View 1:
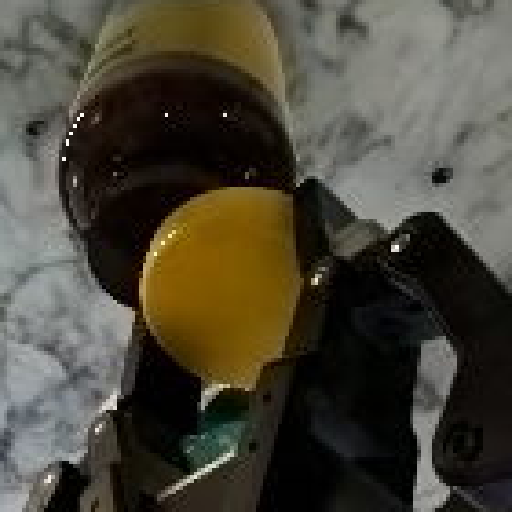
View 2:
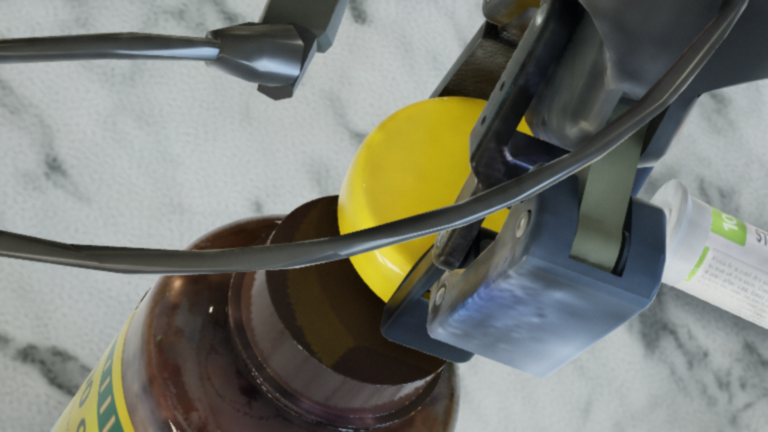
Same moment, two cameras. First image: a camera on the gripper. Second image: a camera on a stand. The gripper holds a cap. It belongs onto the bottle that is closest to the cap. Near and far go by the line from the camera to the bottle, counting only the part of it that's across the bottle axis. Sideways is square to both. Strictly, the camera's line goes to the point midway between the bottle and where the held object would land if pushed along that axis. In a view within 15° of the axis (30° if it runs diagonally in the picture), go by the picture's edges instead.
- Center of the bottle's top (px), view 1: (171, 254)
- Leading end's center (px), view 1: (248, 278)
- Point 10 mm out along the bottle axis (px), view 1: (169, 276)
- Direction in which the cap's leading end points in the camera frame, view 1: [0.12, -0.48, 0.87]
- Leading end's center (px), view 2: (458, 228)
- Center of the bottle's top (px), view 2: (367, 288)
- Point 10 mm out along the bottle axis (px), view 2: (384, 266)
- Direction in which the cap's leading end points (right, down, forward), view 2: [-0.25, 0.53, 0.81]
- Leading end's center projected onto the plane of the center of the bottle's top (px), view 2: (436, 253)
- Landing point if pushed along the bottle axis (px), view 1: (247, 252)

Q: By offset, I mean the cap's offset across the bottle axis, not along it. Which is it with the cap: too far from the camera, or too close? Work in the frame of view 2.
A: Too far from the camera, 20.6 mm.

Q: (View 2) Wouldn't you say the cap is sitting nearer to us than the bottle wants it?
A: No

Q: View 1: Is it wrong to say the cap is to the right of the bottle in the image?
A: No

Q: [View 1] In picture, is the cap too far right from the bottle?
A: Yes
